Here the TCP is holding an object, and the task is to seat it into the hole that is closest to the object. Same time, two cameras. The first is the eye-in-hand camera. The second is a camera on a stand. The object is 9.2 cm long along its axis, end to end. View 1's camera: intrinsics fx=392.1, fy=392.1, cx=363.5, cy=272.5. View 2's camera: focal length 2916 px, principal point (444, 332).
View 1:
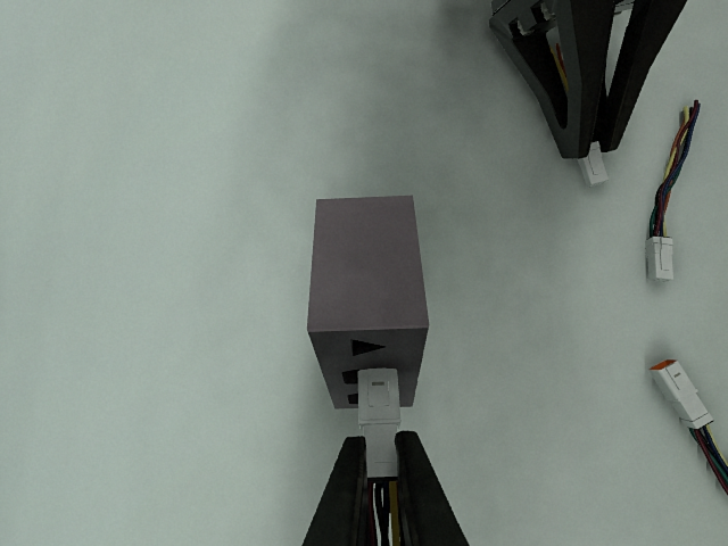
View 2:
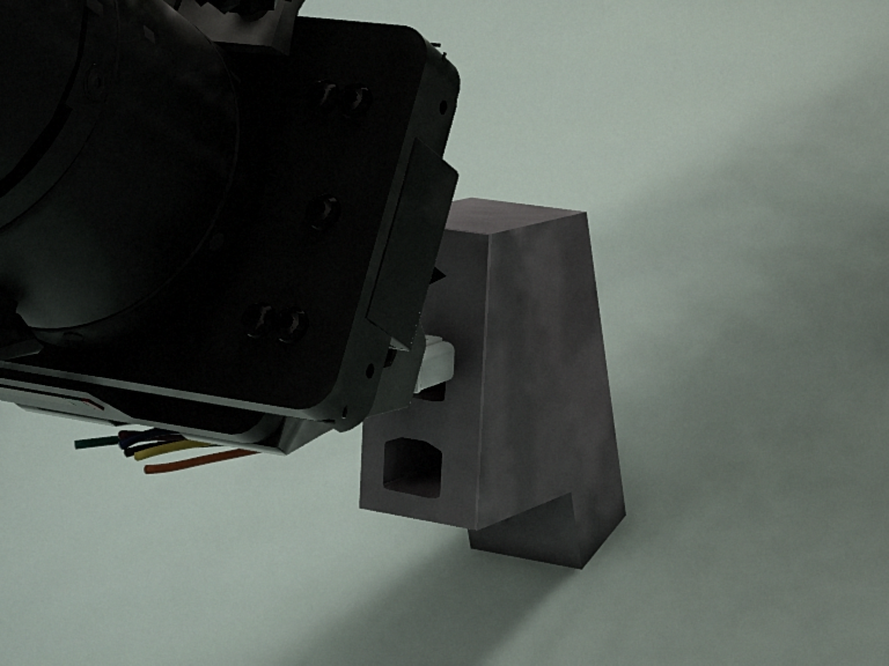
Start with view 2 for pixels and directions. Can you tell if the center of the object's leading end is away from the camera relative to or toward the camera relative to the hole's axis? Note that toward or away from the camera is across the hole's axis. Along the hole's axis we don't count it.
Toward
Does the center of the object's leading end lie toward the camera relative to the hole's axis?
Yes
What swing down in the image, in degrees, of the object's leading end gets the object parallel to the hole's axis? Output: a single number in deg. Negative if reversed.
+1
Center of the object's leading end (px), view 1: (377, 373)
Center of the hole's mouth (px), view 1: (366, 376)
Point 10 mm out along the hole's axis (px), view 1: (367, 412)
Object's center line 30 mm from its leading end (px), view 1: (383, 497)
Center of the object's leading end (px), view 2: (430, 356)
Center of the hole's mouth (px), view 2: (416, 370)
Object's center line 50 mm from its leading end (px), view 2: (298, 401)
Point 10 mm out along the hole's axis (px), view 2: (391, 378)
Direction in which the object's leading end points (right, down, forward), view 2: [0.49, -0.16, 0.86]
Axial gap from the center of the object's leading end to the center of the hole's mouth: 0.4 mm
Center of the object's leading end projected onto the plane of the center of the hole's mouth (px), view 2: (431, 356)
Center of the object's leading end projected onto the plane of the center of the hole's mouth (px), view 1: (377, 372)
